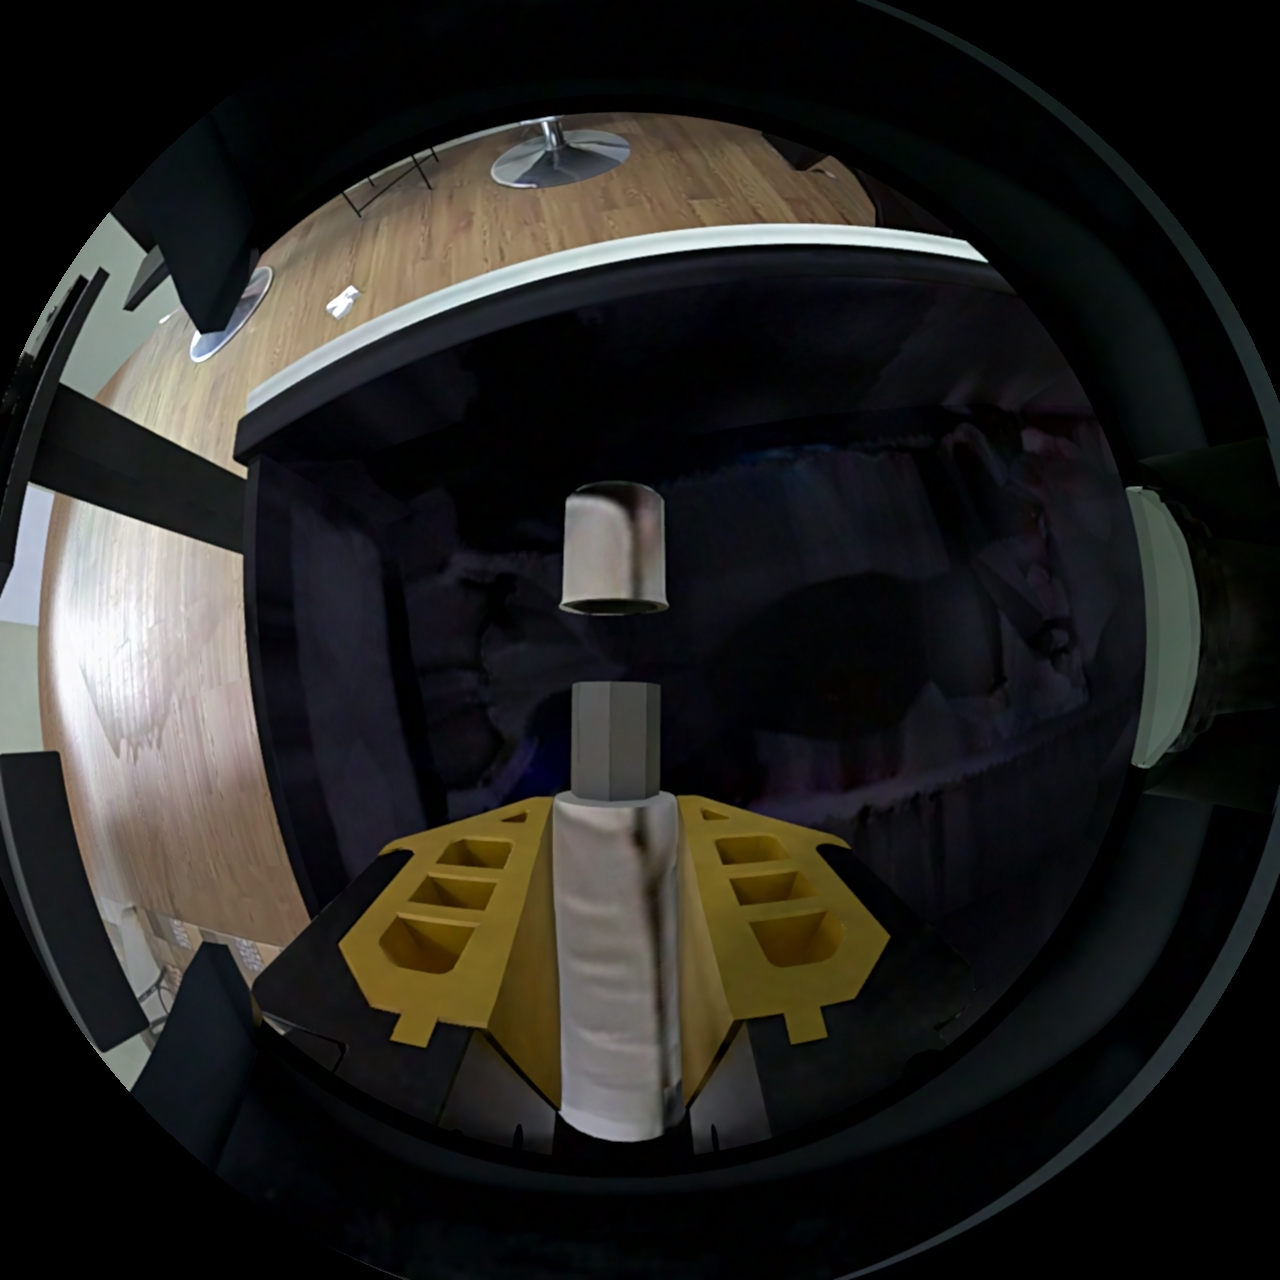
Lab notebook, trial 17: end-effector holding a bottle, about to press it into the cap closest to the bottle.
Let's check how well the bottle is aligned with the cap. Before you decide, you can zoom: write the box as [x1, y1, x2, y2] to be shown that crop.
[410, 510, 960, 1060]
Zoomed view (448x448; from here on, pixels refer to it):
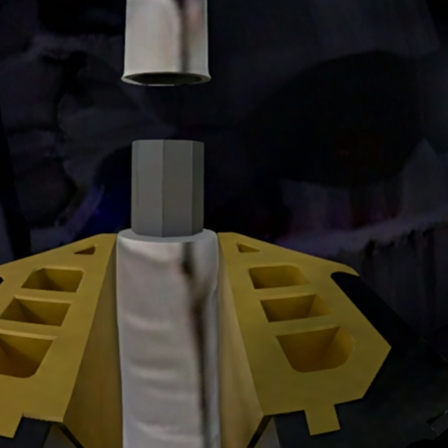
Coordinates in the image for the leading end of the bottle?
(167, 141)
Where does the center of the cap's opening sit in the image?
(166, 79)
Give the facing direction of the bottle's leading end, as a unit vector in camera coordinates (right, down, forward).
[0.00, -0.99, 0.17]
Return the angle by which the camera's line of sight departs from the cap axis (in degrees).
81
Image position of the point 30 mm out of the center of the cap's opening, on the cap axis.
(166, 193)
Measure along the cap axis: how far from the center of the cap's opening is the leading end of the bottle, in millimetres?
16.3 mm
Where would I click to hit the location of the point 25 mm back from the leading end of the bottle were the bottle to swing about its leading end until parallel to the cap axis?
(168, 242)
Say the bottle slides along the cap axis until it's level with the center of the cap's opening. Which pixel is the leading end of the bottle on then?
(167, 75)
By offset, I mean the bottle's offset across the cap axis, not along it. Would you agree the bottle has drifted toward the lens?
Yes
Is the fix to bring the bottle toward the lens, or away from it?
Away from the lens, 7.1 mm.
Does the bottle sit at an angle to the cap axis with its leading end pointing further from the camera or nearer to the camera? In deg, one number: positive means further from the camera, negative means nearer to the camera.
4
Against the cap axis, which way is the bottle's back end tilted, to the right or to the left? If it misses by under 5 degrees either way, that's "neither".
neither
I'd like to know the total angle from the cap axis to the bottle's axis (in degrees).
5
